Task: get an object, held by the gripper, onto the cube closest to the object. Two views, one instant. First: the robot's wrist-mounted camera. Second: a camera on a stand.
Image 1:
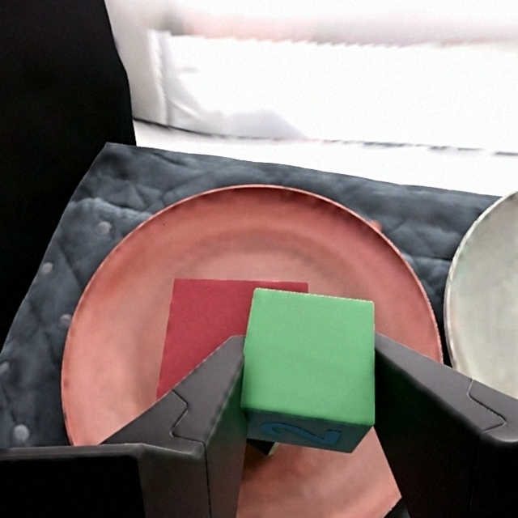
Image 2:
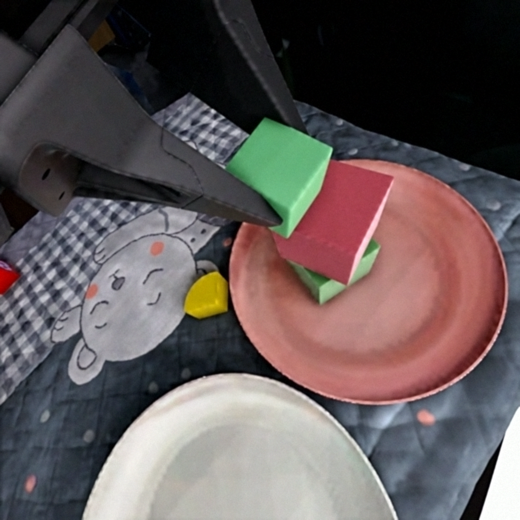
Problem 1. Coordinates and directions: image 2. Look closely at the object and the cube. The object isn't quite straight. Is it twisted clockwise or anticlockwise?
clockwise
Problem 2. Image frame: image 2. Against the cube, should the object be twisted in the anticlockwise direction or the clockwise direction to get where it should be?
anticlockwise
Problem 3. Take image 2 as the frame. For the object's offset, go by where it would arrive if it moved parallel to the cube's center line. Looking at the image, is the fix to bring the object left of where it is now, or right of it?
The fix is to bring it right.
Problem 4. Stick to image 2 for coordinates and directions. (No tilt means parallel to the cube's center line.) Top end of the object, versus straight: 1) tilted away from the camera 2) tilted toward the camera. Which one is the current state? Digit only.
2
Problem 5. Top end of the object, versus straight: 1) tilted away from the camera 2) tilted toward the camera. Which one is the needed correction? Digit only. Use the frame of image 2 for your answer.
1
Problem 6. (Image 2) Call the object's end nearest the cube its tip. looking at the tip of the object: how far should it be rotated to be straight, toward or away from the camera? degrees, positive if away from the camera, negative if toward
-8.5°
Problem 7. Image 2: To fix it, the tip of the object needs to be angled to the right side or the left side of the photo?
It needs to be angled to the right side.
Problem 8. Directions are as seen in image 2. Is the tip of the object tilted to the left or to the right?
The tip is tilted to the left.
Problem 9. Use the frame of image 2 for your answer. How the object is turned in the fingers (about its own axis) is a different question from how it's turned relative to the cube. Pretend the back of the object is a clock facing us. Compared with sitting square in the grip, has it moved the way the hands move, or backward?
It has moved the way the hands move, 10.2°.
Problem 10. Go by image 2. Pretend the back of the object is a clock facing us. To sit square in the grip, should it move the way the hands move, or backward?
It should move backward, 10.2°.
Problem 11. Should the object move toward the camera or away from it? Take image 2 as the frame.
away
